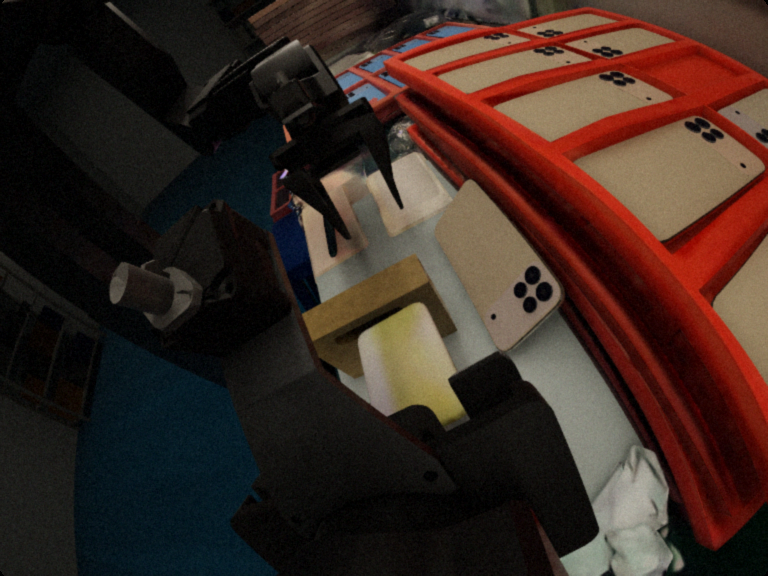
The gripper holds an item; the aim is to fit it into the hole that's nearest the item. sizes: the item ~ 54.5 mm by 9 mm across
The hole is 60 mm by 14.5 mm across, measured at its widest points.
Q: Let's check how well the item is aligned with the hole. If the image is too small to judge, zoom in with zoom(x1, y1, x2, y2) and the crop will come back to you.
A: zoom(290, 200, 510, 420)
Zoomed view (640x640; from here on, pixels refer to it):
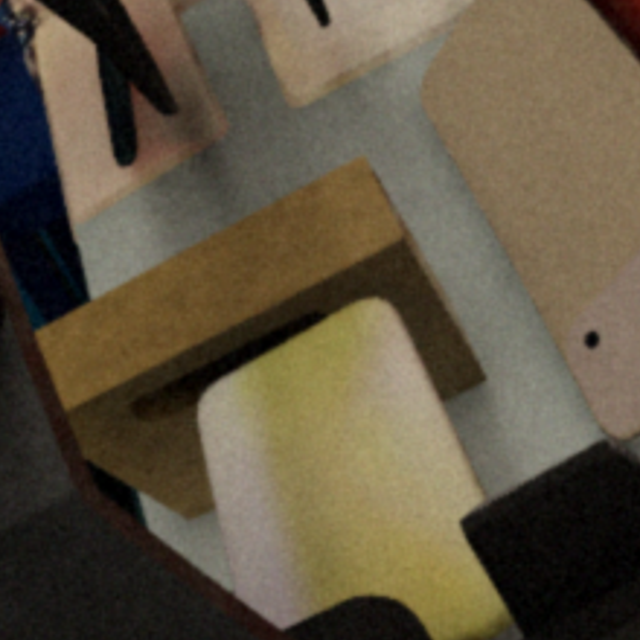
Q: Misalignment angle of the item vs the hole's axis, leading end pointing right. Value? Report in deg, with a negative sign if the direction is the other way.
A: 0.6
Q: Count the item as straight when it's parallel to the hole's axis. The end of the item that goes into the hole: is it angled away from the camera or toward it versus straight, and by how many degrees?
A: Away from the camera, 12.5°
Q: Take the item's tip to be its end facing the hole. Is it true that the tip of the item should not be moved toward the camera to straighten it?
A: No
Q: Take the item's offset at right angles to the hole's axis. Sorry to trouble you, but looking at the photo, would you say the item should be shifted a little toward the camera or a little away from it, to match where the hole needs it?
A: away
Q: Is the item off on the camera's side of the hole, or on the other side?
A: the camera's side
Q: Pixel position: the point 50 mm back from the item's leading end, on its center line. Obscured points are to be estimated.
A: (344, 507)
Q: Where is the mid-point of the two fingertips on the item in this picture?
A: (374, 596)
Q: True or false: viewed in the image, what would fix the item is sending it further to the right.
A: False
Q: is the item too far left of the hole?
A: no
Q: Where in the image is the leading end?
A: (290, 347)
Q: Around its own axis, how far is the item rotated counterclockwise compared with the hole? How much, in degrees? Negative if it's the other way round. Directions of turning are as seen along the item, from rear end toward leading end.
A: 0.8
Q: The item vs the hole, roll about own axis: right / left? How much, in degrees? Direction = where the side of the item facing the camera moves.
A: Left, 0.8°
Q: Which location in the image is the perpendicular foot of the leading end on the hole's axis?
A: (241, 407)
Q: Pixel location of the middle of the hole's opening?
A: (230, 369)
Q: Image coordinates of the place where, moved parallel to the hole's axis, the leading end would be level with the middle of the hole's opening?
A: (277, 309)
